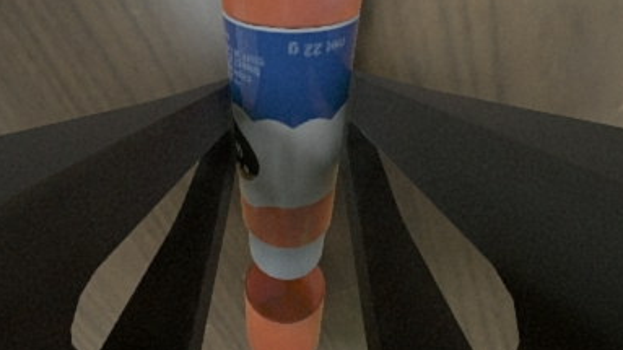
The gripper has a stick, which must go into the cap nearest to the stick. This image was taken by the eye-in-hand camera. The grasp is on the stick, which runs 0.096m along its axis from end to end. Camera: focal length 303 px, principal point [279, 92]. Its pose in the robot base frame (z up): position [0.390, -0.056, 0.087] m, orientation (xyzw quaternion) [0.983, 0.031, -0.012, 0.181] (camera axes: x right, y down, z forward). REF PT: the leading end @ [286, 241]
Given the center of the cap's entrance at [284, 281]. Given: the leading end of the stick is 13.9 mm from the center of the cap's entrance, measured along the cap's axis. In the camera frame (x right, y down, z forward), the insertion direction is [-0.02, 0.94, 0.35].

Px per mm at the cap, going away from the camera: 2.7
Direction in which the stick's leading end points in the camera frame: [0.00, 0.85, 0.53]
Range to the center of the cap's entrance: 12.1 cm
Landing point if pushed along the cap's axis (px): [285, 272]
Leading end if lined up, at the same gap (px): [285, 250]
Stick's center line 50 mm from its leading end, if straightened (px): [290, 103]
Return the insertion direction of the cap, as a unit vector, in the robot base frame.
[0.04, -1.00, 0.00]
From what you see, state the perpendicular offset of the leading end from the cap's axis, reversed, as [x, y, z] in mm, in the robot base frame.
[-0.1, 0.0, 3.4]
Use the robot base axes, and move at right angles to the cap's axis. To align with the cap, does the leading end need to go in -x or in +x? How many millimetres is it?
-x, 0.1 mm
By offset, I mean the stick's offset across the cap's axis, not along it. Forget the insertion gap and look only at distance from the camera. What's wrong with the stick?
Too far from the camera.
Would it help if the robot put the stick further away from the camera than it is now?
No
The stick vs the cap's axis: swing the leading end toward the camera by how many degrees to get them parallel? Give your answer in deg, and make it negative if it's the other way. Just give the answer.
11
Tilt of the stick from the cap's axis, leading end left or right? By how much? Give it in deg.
0 degrees
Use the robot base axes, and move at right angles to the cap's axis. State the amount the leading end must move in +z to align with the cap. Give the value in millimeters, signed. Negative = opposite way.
3.4
